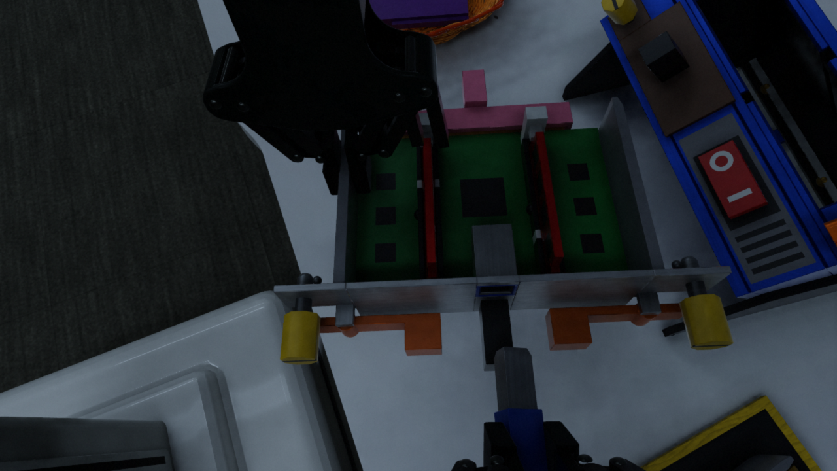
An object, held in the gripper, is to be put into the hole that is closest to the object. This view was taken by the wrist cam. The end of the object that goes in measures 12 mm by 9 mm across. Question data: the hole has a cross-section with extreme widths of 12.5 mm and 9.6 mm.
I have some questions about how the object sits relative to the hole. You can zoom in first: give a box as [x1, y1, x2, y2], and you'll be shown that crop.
[350, 201, 620, 471]
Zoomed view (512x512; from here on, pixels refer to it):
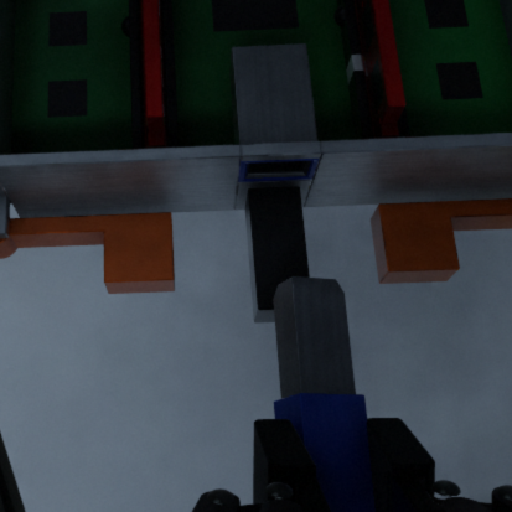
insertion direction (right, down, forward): [-0.02, -0.90, 0.44]
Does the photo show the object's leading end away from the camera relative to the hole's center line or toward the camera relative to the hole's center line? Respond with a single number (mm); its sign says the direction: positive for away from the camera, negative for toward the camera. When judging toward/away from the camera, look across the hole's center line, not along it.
-2
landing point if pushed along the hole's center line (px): (295, 166)
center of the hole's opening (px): (278, 170)
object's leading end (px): (307, 281)
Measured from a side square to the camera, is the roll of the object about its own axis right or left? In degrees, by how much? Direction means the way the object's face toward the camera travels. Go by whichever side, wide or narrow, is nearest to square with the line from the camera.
28 degrees right
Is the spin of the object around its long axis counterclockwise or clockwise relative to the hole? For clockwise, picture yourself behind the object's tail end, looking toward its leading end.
clockwise
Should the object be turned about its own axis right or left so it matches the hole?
left
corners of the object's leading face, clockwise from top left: (274, 284), (291, 275), (340, 278), (321, 287)
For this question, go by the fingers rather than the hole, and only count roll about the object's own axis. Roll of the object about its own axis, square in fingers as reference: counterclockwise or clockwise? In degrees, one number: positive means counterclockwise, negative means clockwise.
-16
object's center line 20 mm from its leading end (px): (316, 381)
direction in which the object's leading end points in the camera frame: [-0.01, -0.90, 0.45]
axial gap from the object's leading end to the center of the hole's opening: 25 mm
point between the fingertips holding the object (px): (326, 462)
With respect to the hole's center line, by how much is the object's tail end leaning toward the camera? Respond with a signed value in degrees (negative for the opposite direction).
1
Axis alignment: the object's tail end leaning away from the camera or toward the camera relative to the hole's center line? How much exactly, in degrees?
1 degree toward
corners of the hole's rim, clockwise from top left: (249, 163), (310, 161), (305, 177), (247, 179)
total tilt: 1 degree
